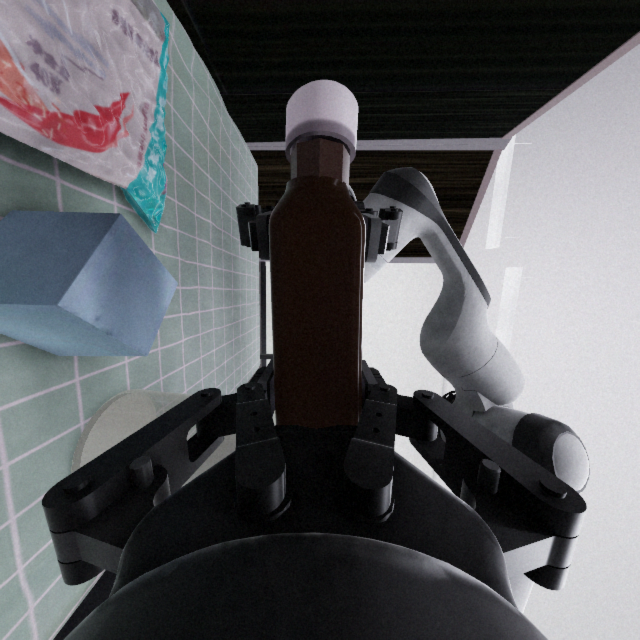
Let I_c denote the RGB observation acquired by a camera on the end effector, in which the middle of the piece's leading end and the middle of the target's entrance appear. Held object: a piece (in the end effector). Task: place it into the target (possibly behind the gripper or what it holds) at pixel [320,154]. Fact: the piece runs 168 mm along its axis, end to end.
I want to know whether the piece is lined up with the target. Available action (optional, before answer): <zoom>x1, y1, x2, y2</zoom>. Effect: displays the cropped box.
<zoom>160, 80, 440, 360</zoom>
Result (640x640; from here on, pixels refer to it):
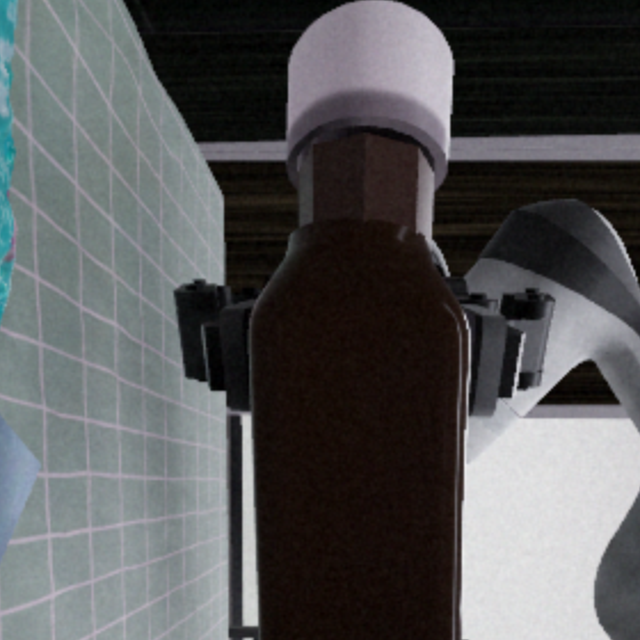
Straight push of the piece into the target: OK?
Not yet. Swing the piece's rear end 3 degrees nearer to the camera, pivoting on its leading end. Shift the piece 3.4 mm further from the camera. Then guide it straight in.
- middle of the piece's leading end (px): (366, 172)
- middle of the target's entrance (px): (366, 170)
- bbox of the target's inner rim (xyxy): [297, 125, 436, 205]
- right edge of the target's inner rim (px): (435, 172)
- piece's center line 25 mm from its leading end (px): (364, 291)
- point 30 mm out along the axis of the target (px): (363, 307)
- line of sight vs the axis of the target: 63 degrees
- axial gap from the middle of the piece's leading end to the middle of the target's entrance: 2.1 mm
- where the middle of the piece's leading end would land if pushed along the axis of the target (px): (366, 162)
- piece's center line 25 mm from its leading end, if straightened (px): (363, 289)
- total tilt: 3 degrees
